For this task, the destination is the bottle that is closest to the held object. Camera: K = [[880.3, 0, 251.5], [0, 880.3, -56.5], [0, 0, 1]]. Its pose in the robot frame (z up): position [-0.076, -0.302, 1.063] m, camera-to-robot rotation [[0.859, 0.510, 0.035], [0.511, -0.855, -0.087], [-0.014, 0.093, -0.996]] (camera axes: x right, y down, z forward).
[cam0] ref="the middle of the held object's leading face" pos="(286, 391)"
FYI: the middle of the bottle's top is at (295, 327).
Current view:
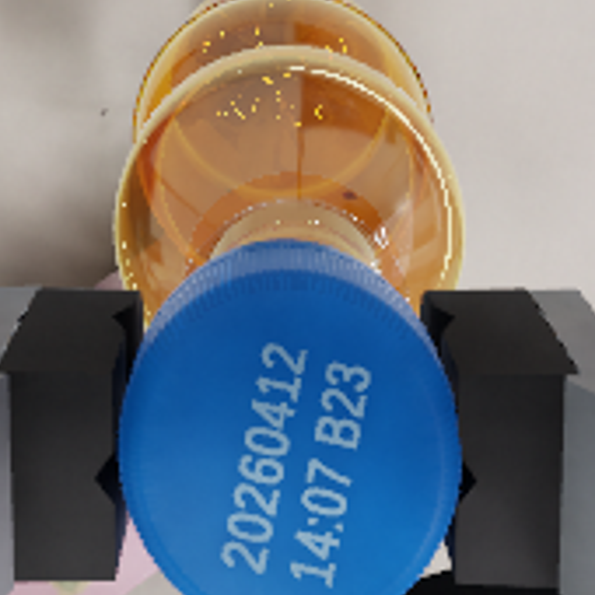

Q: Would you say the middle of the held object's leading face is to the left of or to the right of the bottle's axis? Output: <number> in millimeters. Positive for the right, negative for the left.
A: -1.4
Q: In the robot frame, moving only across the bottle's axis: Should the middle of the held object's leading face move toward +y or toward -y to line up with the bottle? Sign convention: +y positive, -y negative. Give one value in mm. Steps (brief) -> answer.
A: Move to the right ≈ 1.4 mm, along [0.83, 0.56, 0.00]
Move further from the camera ≈ 11.4 mm, along [0.56, -0.83, 0.00]
y: 1.4 × 0.56 + 11.4 × -0.83 = -8.7 mm
Answer: -8.7
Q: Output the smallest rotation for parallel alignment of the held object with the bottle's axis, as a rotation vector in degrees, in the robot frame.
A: [11, 7, 0]
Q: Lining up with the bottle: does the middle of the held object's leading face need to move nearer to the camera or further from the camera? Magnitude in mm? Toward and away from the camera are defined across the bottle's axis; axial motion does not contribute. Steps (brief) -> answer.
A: Leading end at (286, 391), bottle at (295, 327)
Gap along the axis ≈ 32.0 mm
Pushed straight on, it lands at (280, 244)
Its miss has a component of 83.7 px nearer to the camera
Scale that way ≈ 7.34 px/mm
Offset = 83.7 / 7.34 = 11.4 mm
Answer: 11.4 mm further
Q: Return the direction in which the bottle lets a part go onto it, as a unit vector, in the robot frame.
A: [0.00, 0.00, -1.00]
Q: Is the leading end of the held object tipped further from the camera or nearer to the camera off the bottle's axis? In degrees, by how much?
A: 13° further
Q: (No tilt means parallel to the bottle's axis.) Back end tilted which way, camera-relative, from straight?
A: Toward the camera.
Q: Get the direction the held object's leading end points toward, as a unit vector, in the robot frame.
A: [0.13, -0.19, -0.97]
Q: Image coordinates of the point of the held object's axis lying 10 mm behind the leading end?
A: (287, 435)
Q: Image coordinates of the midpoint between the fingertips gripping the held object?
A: (281, 350)
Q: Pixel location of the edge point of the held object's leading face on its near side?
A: (277, 237)
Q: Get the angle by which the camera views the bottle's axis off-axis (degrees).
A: 29
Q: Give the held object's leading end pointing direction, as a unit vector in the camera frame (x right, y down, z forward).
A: [0.03, 0.13, 0.99]
